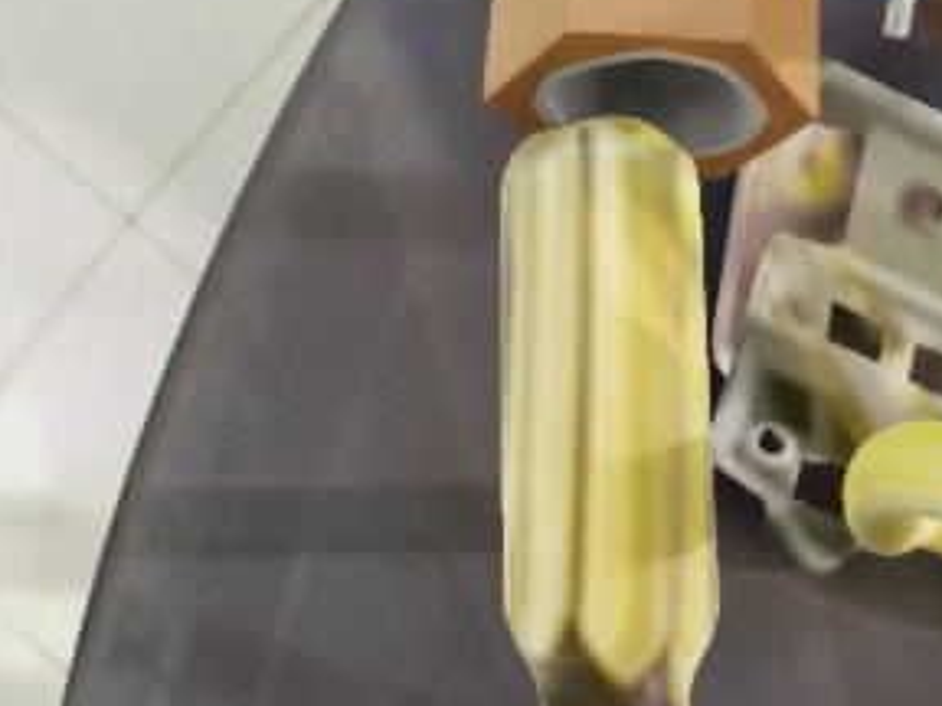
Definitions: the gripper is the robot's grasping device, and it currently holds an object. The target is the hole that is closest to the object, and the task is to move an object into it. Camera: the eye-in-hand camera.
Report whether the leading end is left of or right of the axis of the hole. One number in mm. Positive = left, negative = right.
4.7
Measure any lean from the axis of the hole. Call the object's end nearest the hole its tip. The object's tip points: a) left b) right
a
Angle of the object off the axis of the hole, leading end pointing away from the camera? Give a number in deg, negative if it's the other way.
-1
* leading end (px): [599, 135]
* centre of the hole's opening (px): [650, 110]
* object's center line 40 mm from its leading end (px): [610, 553]
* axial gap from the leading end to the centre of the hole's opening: 3.0 mm
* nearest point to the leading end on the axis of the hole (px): [649, 137]
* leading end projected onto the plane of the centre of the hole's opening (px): [600, 108]
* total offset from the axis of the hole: 4.7 mm
